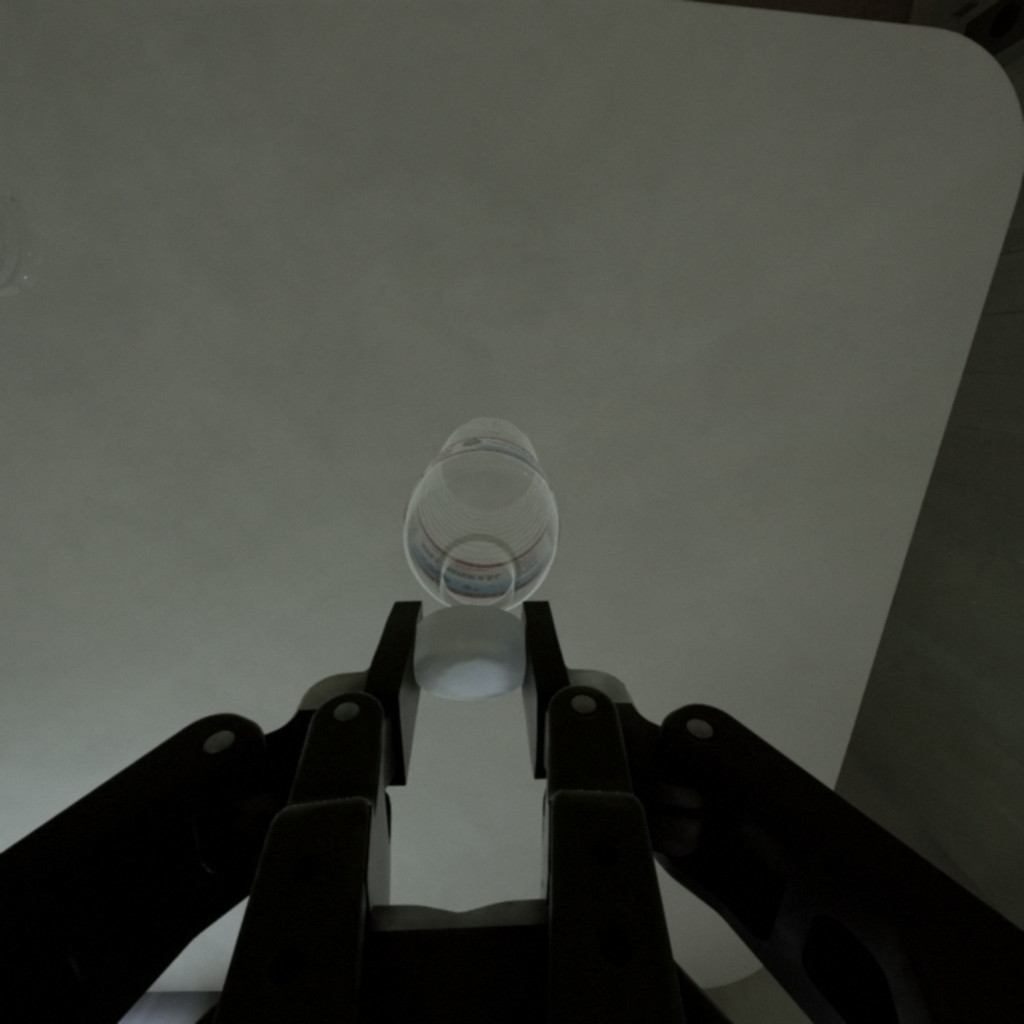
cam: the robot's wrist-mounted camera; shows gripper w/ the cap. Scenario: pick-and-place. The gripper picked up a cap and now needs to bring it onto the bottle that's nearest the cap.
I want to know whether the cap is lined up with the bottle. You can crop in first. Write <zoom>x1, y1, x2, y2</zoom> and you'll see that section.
<zoom>360, 530, 580, 750</zoom>
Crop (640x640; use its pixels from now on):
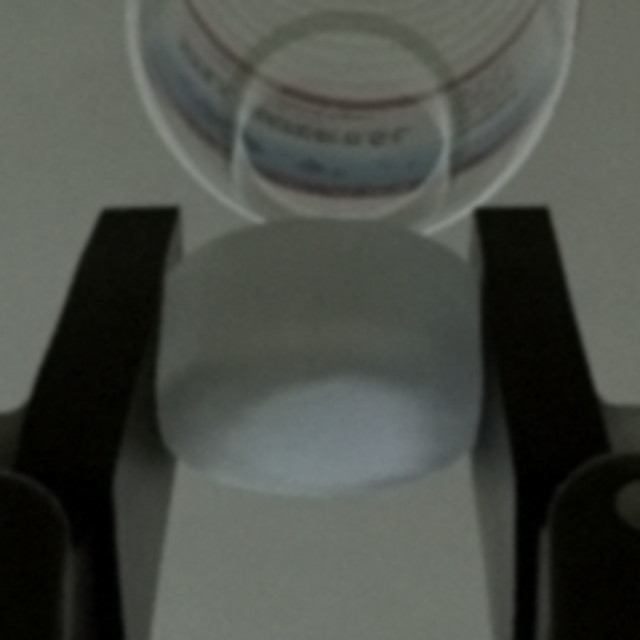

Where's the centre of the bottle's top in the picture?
(340, 172)

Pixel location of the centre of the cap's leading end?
(324, 304)

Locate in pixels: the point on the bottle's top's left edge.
(230, 165)

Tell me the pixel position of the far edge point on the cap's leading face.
(315, 381)

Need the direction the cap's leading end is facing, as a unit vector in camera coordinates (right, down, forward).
[-0.03, -0.72, 0.69]

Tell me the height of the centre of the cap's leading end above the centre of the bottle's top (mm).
25.0 mm

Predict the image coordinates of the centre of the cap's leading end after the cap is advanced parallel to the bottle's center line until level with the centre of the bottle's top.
(335, 174)

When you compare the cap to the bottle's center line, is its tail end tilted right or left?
right

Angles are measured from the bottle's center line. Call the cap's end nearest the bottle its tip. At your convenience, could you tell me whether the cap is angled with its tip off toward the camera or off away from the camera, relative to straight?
Toward

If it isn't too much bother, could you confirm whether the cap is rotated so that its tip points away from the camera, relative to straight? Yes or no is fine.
No
